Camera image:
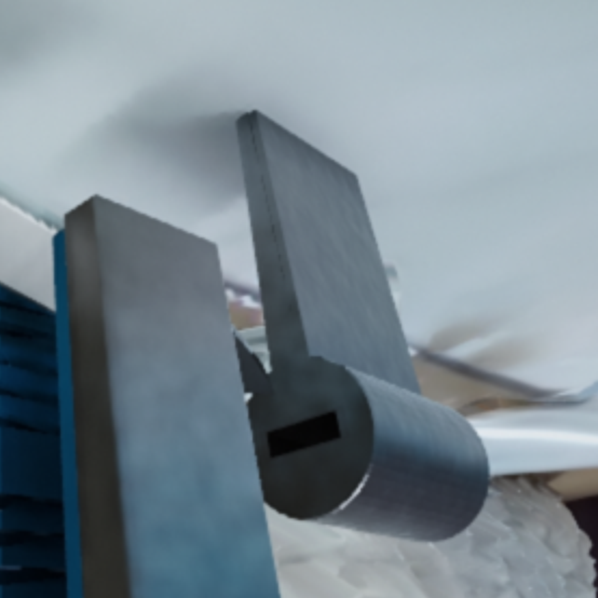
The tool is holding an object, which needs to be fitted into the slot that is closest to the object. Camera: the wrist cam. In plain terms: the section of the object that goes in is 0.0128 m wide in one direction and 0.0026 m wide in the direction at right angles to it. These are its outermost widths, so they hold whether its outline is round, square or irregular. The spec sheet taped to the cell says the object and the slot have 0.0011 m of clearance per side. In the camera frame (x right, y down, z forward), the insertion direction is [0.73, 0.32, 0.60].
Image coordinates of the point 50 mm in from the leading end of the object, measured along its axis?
[30, 254]
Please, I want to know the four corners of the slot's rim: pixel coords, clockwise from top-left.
[266, 432], [335, 410], [341, 437], [270, 458]
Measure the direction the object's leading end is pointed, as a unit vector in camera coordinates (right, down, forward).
[0.75, 0.47, 0.47]
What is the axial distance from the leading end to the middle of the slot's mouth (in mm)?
17.9 mm
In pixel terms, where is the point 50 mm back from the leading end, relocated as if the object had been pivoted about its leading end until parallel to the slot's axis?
[32, 315]
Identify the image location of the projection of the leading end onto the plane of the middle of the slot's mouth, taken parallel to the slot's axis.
[337, 415]
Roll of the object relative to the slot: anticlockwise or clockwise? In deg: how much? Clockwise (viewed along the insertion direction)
Anticlockwise, 17 deg
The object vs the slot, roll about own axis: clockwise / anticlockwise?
Anticlockwise
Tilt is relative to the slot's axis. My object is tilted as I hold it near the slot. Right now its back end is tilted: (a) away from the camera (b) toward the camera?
a
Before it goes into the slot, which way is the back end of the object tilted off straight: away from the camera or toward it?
The back end is tilted 7° away from the camera.
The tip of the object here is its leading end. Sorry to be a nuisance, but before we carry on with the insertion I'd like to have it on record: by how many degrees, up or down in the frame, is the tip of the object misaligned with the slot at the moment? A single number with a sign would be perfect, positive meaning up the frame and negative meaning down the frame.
-9°
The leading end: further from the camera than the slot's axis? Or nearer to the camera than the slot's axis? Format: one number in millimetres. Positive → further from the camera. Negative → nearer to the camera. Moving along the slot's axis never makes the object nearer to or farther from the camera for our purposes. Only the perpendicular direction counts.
-6.0
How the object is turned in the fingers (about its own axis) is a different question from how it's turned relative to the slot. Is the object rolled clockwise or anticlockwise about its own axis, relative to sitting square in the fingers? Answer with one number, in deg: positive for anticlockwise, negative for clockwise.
18
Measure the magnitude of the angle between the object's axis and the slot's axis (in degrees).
11 deg
